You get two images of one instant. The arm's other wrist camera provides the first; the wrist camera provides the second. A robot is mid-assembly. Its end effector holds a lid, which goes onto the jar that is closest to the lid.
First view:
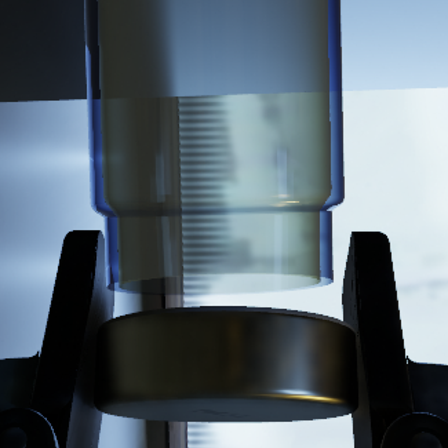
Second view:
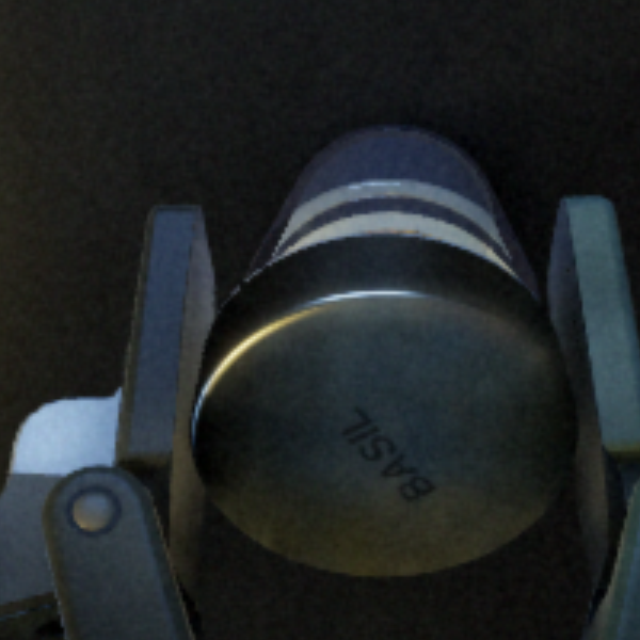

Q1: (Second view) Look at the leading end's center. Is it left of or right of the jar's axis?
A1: Left

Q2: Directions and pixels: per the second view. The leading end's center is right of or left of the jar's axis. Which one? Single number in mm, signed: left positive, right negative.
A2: 1

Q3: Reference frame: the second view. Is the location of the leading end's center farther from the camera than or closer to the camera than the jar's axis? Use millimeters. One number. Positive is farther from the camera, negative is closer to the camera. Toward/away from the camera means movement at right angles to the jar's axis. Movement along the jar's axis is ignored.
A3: 0

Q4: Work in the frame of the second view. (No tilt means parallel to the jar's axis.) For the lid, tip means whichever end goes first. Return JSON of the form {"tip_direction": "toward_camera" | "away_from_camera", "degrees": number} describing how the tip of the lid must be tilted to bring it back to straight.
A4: {"tip_direction": "away_from_camera", "degrees": 19}

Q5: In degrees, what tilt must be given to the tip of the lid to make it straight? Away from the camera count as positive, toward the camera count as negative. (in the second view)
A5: +19°
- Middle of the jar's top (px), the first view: (217, 214)
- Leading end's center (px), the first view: (226, 332)
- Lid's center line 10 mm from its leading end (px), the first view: (225, 390)
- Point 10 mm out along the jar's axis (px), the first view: (219, 271)
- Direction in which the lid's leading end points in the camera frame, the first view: [0.01, -0.95, 0.30]
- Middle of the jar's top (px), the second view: (390, 331)
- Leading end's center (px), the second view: (382, 381)
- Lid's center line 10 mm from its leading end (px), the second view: (383, 434)
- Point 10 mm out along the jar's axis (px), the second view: (390, 353)
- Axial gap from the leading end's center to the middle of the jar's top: 21 mm
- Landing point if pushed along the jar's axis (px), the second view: (384, 333)
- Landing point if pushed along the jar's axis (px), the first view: (222, 214)
